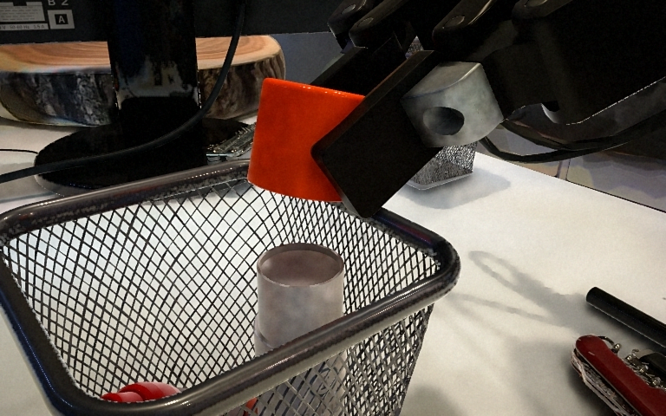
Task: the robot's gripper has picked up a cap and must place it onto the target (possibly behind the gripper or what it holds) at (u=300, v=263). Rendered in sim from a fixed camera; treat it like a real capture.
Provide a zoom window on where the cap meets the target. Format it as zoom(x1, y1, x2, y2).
zoom(120, 10, 480, 370)
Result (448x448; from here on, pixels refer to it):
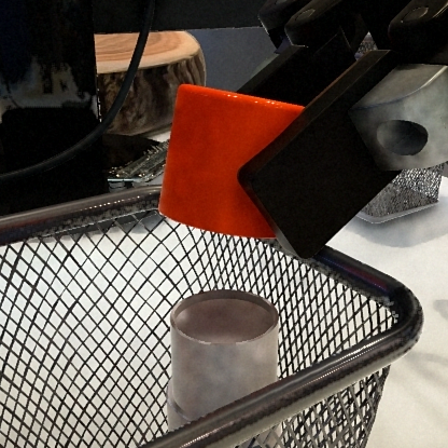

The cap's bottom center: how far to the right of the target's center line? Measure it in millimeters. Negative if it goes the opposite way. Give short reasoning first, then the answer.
Bottom at [224, 220], target at [224, 315]
Gap along the axis ≈ 21.9 mm
Pushed straight on, it lands at [224, 313]
Its miss has a component of 0.4 px to the left
Scale that way ≈ 4.62 px/mm
Offset = 0.4 / 4.62 = 0.1 mm
Answer: -0.1

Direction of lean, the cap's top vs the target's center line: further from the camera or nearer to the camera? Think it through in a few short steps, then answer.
If it were straight, the cap would be seen about 67° from end-on
It's seen about 79° from end-on
Its top leans 79 - 67 = 12° further from the camera, so its bottom points nearer to the camera
Answer: further

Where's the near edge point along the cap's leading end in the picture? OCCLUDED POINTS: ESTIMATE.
[226, 235]

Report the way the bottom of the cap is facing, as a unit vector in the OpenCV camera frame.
[-0.18, 0.96, 0.21]

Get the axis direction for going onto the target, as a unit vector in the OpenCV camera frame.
[-0.03, 0.91, 0.42]

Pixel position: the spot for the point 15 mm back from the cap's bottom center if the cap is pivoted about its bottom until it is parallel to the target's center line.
[224, 149]

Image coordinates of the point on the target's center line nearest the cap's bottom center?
[224, 221]

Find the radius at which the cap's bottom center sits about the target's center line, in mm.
0.5

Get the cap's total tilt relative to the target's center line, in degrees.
15
